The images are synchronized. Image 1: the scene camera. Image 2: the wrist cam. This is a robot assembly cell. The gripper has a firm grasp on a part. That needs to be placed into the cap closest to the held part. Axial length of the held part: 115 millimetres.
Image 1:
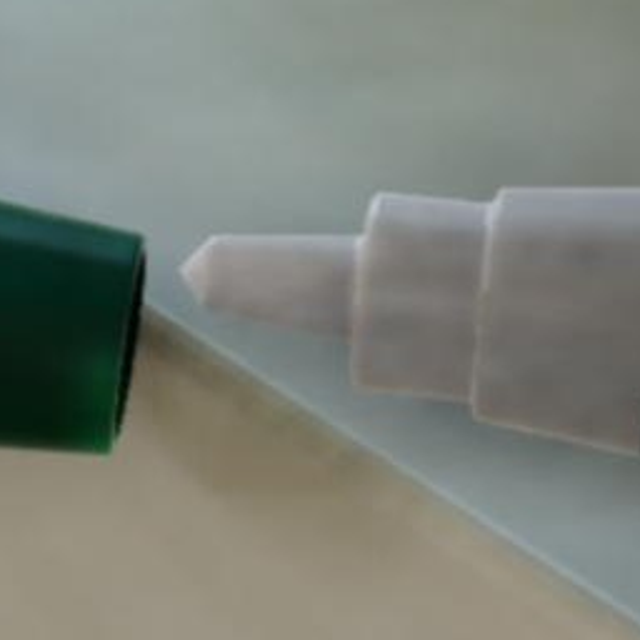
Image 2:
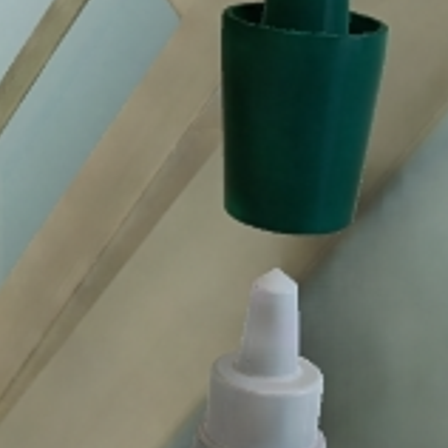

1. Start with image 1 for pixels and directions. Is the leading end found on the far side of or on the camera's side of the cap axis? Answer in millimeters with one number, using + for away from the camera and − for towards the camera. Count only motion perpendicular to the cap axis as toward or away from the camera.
-8.3
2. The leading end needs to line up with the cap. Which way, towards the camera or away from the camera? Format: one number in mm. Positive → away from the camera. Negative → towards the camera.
8.3
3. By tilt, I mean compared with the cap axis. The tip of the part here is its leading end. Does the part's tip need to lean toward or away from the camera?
It needs to lean toward the camera.
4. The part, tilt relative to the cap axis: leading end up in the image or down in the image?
down
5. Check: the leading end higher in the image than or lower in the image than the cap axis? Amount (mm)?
higher, 5.5 mm
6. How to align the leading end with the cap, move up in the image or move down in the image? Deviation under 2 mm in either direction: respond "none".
down
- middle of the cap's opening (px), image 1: x=129, y=345
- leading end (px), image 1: x=178, y=269
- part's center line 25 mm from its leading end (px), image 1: x=562, y=312
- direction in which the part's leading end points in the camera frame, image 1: [-0.98, -0.11, 0.15]
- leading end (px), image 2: x=277, y=267
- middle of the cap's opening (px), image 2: x=288, y=213
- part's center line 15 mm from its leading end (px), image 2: x=264, y=393
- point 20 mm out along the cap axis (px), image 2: x=271, y=369
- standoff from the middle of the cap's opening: 2.9 mm
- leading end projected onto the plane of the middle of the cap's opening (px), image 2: x=279, y=242
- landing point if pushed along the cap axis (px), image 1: x=134, y=262
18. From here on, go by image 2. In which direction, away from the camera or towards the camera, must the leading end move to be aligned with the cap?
away
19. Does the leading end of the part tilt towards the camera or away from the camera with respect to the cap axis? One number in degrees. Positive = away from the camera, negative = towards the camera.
3
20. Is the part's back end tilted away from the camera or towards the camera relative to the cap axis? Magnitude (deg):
towards, 3°
